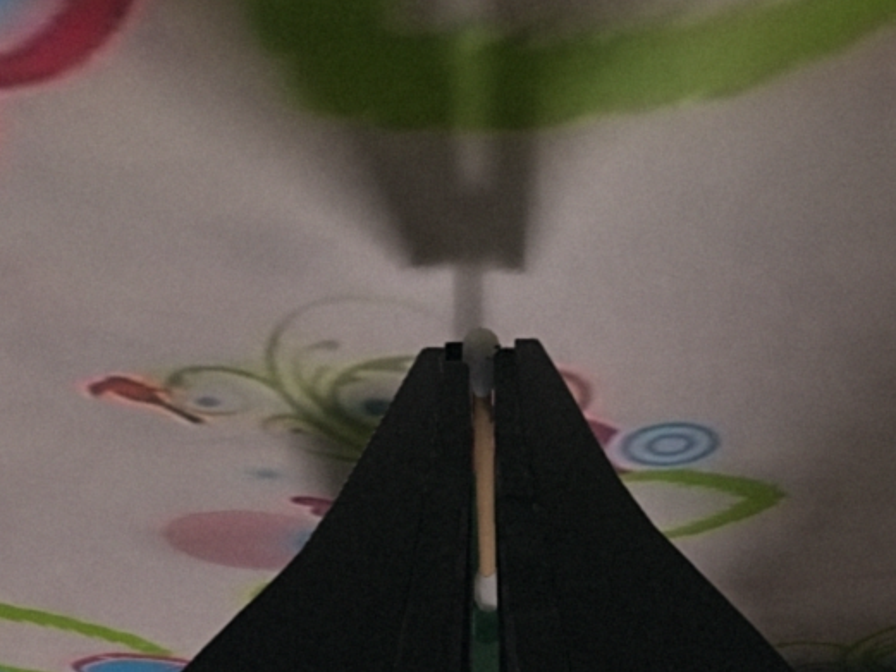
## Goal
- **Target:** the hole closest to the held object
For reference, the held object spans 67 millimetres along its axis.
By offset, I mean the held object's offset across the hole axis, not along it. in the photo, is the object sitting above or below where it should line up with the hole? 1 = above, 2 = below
1
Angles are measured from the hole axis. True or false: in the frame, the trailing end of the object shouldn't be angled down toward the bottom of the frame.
False
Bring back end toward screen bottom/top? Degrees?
Toward screen bottom, 7°
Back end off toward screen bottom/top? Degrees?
Toward screen top, 7°
